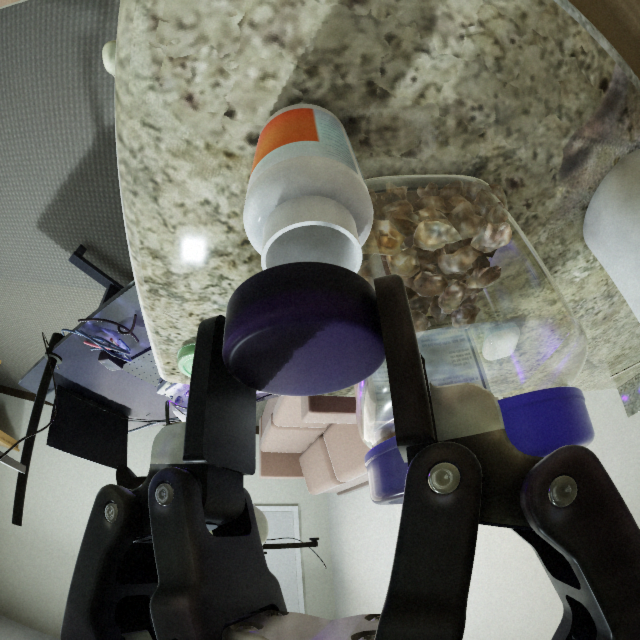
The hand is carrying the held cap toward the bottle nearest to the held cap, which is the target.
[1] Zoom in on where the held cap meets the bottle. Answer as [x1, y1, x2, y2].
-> [140, 90, 470, 420]
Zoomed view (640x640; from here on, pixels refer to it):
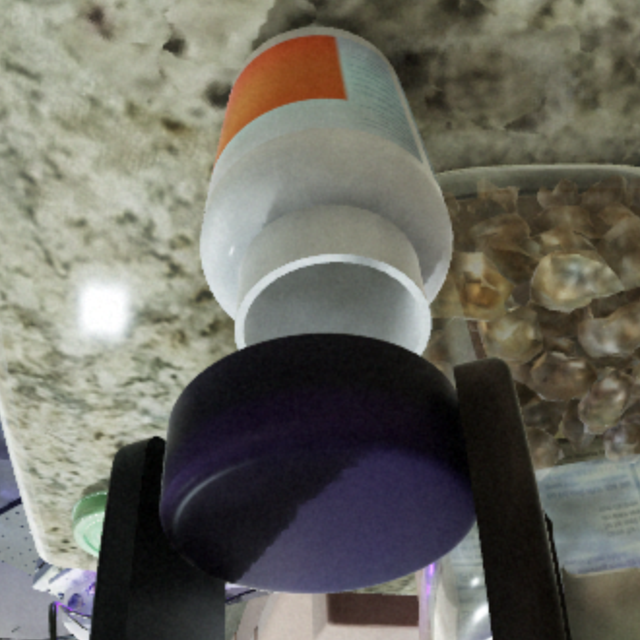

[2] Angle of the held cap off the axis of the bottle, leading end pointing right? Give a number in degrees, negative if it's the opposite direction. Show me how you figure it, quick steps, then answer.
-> Leading end at (316, 438)
10 mm back along its center line: (321, 501)
If it were straight, that would be at (319, 501)
The difference has a component of 2.0 px right
At about 7.93 px/mm, that's 2.0 / 7.93 = 0.3 mm
Its rear end leans asin(0.3 / 10) = 2° that way, so its leading end points left
Answer: -2

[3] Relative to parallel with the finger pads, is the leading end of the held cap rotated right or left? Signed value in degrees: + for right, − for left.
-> -3

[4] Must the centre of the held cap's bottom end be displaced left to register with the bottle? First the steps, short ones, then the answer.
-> Leading end at (316, 438), bottle at (333, 333)
Gap along the axis ≈ 27.8 mm
Pushed straight on, it lands at (311, 303)
Its miss has a component of 20.7 px left
Scale that way ≈ 5.95 px/mm
Offset = 20.7 / 5.95 = 3.5 mm
Answer: No

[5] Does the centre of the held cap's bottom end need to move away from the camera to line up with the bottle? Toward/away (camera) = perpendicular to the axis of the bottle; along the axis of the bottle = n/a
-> Yes
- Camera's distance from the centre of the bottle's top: 10.9 cm
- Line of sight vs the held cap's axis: 53 degrees
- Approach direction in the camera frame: [-0.07, -0.80, 0.59]
